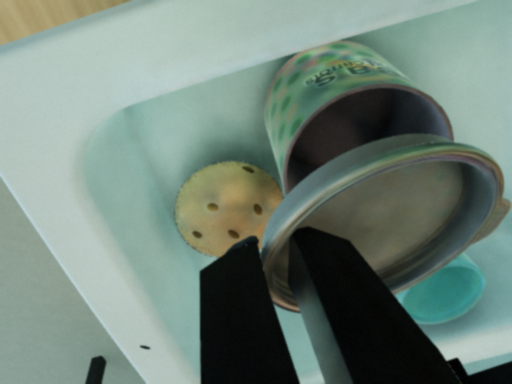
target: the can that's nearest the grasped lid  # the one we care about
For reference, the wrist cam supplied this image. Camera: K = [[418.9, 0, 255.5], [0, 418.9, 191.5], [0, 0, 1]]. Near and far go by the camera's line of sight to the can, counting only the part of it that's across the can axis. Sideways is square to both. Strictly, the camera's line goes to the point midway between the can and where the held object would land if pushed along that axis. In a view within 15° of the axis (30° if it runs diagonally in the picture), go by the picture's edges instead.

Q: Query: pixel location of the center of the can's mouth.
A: (368, 167)

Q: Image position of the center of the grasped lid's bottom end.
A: (366, 220)

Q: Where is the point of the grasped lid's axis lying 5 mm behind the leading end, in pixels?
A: (374, 234)

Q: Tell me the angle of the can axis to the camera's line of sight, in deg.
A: 36

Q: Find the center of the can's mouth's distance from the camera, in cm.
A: 15.7 cm

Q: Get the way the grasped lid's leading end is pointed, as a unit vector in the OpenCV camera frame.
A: [-0.27, -0.71, 0.65]

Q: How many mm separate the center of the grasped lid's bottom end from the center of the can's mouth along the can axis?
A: 40.9 mm

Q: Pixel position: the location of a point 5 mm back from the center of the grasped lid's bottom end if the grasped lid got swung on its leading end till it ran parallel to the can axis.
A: (372, 231)

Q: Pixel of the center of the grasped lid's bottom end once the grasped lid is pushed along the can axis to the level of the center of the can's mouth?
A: (328, 149)

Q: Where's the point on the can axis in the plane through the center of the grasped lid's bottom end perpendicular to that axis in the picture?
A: (415, 240)

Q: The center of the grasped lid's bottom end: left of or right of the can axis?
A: Left

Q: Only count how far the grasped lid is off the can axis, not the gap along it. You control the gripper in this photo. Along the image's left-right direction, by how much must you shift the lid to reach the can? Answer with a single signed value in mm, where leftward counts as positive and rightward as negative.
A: -8.5 mm

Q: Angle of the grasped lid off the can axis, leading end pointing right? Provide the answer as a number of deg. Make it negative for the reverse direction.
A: -1

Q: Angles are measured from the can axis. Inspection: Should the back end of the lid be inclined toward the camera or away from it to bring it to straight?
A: The back end should be inclined 17° toward the camera.

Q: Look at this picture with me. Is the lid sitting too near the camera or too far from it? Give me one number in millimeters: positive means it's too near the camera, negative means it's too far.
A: +15.2 mm

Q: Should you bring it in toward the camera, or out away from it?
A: Out away from it
